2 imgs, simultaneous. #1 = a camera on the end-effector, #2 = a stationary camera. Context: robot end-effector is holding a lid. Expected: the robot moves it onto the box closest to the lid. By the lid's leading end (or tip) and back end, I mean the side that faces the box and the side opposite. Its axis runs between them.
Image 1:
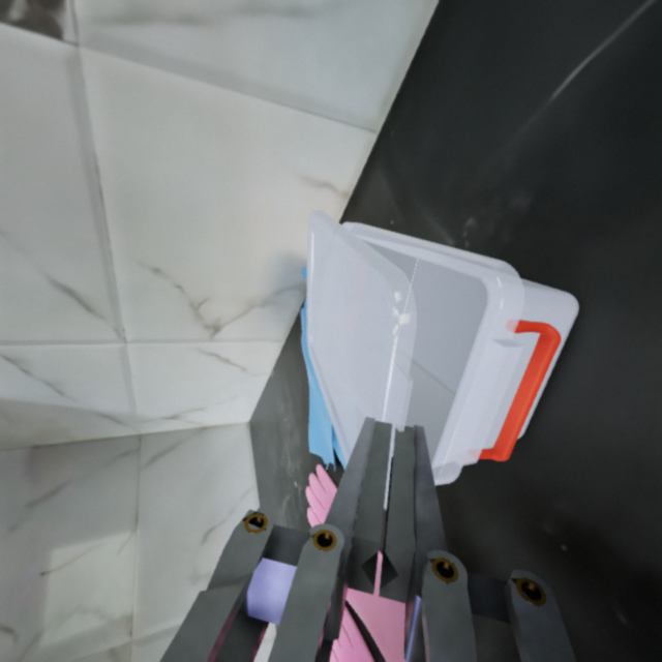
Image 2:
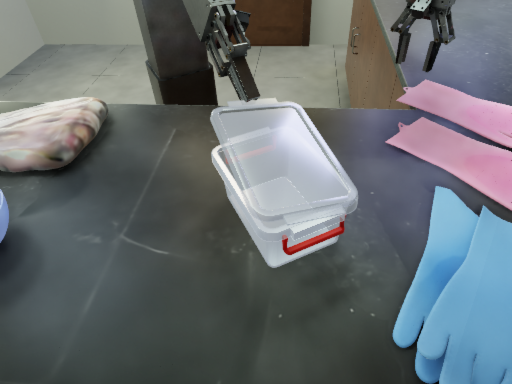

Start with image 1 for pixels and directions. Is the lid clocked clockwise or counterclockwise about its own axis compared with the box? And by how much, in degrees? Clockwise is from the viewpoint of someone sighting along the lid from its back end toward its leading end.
clockwise, 4°
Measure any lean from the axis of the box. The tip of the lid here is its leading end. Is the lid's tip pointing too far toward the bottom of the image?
No
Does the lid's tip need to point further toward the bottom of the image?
Yes
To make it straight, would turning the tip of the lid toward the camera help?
No
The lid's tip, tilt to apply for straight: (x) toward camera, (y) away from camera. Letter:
y
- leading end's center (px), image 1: (342, 332)
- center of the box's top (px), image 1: (373, 329)
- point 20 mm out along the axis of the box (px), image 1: (350, 329)
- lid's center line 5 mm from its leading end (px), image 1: (336, 332)
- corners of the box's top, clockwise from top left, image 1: (332, 218), (533, 274), (441, 514), (310, 351)
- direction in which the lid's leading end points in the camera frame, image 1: [0.97, -0.07, 0.22]
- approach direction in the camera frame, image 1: [0.90, 0.00, 0.43]
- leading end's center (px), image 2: (279, 154)
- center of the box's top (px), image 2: (279, 171)
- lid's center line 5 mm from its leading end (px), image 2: (280, 151)
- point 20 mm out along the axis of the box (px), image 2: (279, 159)
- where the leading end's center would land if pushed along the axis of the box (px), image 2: (279, 170)
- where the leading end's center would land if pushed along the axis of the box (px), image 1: (374, 332)
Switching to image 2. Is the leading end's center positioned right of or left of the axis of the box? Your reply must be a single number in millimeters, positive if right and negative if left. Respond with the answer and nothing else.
+0.5
